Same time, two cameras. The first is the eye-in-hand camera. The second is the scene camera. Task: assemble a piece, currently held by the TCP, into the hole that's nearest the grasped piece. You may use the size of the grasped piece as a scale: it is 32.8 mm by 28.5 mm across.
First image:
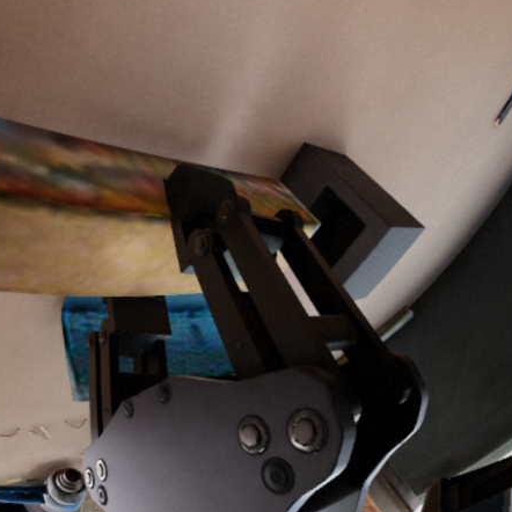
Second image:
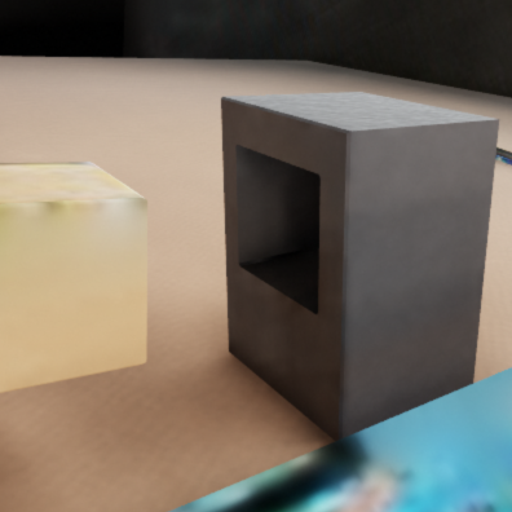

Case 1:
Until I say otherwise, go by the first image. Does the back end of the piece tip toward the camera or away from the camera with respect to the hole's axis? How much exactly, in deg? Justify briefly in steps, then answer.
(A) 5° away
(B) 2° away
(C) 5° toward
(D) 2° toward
If it were straight, the piece would be seen about 43° from end-on
It's seen about 38° from end-on
Its back end leans 43 - 38 = 5° toward the camera, so its leading end points away from the camera
Answer: C

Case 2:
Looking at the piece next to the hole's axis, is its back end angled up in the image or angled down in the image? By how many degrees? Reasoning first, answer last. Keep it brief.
Leading end at (275, 232)
50 mm back along its center line: (174, 227)
If it were straight, that would be at (167, 222)
The difference has a component of 3.8 px down in the image
At about 3.15 px/mm, that's 3.8 / 3.15 = 1.2 mm
Its back end leans asin(1.2 / 50) = 1° that way, so its leading end points up in the image
Answer: down, 1°

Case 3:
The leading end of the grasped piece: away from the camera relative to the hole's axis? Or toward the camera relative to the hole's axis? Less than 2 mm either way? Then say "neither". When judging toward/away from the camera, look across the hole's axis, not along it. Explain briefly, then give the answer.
The first image: leading end at (275, 232), hole at (324, 232)
The second image: leading end at (119, 255), hole at (274, 225)
Let g be the gap along the axis, d the offset away from the first image's camera, and s the offset downward in the first image
s ≈ 0.8 mm
In the first image it looks 19.5 mm out along the axis: 0.58 g + 0.81 d = 19.5
In the second image it looks 27.9 mm out along the axis: 0.88 g - 0.17 d - 0.45 s = 27.9
Solving: g = 32.3 mm, d = 0.9 mm
Answer: neither
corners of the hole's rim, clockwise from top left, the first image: (326, 184), (366, 225), (321, 280), (287, 237)
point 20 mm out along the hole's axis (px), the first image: (296, 231)
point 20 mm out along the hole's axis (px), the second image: (183, 241)
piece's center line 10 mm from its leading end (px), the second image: (58, 261)
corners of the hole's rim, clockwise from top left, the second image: (235, 143), (320, 174), (318, 315), (238, 265)
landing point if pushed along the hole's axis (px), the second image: (277, 227)
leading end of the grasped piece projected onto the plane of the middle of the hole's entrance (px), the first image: (323, 234)
